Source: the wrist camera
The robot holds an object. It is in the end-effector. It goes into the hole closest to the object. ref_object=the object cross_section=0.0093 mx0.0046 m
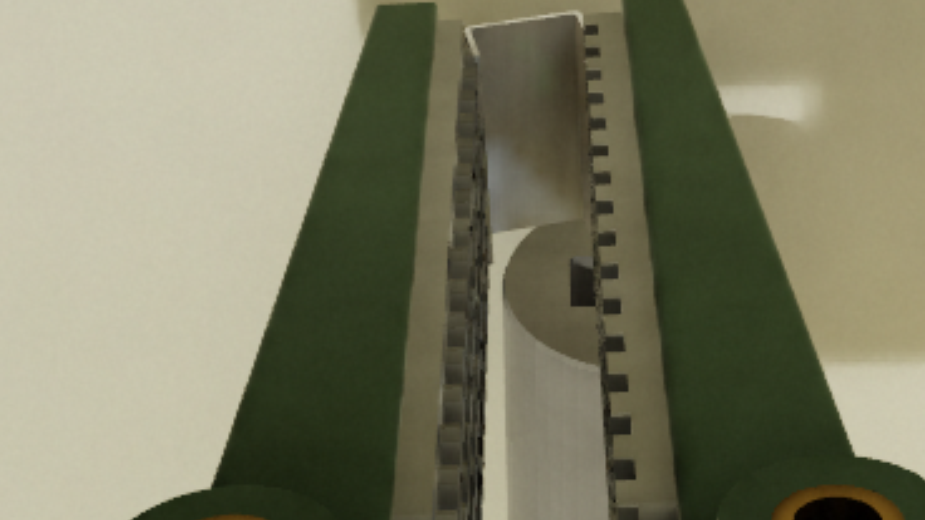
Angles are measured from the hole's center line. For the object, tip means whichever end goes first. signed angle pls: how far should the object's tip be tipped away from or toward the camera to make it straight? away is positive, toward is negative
+4°

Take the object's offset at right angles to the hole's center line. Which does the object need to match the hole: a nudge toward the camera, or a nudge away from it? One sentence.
It needs a nudge away from the camera.

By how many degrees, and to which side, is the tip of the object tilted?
2° to the right

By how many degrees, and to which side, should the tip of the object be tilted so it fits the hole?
2° to the left

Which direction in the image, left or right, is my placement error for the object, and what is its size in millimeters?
Left, 8.2 mm

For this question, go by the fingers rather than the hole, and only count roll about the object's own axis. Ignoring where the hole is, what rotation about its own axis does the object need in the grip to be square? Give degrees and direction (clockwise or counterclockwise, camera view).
11° clockwise

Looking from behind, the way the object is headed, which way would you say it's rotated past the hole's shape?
Counterclockwise.

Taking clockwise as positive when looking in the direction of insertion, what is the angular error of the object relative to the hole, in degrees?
-12°

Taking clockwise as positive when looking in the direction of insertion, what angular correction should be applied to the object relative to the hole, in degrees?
12°
